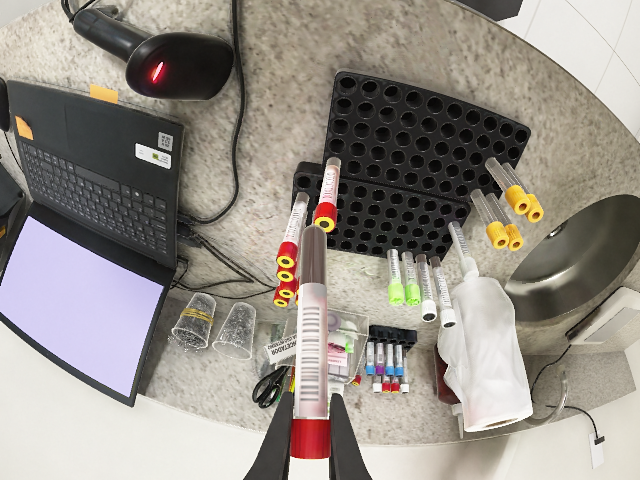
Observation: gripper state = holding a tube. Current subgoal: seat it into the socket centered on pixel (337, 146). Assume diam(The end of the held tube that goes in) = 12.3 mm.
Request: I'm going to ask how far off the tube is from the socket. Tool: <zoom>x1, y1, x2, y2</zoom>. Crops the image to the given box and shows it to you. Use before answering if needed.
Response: <zoom>170, 10, 450, 290</zoom>
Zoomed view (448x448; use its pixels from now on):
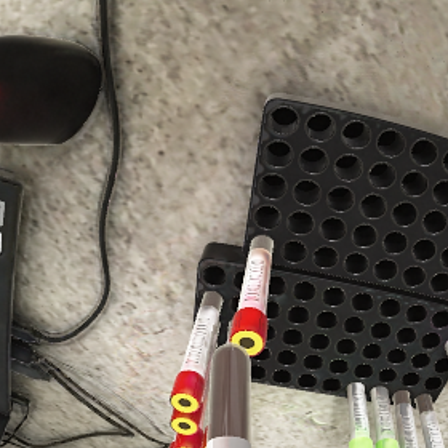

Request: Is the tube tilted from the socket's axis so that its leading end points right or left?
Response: Left

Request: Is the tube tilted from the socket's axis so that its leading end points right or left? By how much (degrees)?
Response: 7 degrees left

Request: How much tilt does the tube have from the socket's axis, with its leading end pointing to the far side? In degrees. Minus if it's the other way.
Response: -10

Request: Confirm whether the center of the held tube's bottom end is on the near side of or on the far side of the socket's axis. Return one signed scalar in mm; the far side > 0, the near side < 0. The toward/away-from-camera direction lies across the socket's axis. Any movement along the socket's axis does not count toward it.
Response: -4.2

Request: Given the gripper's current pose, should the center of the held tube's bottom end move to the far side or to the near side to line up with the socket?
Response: Far side

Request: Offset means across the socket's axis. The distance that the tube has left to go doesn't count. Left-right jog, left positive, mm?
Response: -5.8 mm

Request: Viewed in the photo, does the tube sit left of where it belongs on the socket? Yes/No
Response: Yes
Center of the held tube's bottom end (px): (231, 347)
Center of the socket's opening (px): (267, 217)
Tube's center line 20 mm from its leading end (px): (229, 400)
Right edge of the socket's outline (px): (280, 219)
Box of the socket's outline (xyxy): [255, 206, 280, 228]
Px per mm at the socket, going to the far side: 1.7
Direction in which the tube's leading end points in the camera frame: [0.01, -0.81, 0.59]
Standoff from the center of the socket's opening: 114.3 mm
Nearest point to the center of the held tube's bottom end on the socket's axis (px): (247, 359)
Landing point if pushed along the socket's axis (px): (258, 208)
